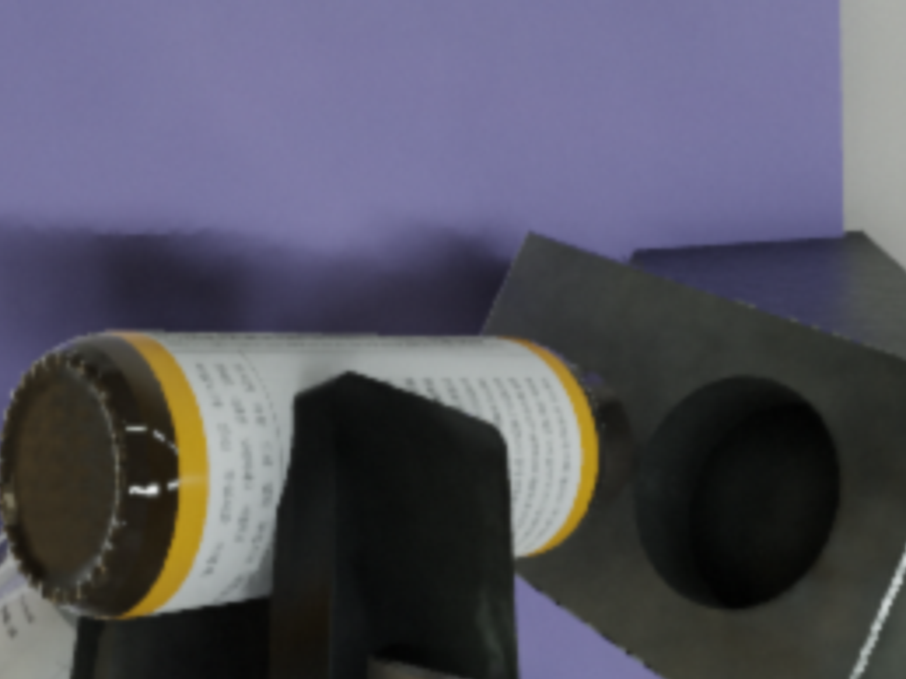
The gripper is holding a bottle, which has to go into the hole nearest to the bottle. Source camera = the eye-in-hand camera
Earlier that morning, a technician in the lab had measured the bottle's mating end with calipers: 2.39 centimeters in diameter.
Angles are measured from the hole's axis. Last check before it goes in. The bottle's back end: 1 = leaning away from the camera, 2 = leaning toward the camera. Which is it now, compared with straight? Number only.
2
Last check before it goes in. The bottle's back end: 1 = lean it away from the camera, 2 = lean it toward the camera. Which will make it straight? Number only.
1
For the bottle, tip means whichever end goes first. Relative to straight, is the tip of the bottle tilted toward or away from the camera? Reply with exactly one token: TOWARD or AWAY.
AWAY
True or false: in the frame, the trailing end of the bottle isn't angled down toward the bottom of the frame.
False
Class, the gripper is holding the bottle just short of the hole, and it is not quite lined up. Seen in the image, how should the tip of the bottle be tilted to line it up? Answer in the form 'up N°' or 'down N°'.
down 16.0°
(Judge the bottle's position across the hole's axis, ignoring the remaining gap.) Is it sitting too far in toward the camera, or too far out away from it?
Too far out away from it
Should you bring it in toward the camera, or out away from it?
In toward the camera
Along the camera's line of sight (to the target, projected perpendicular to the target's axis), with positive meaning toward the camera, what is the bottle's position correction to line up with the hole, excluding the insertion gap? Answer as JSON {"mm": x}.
{"mm": 14.9}
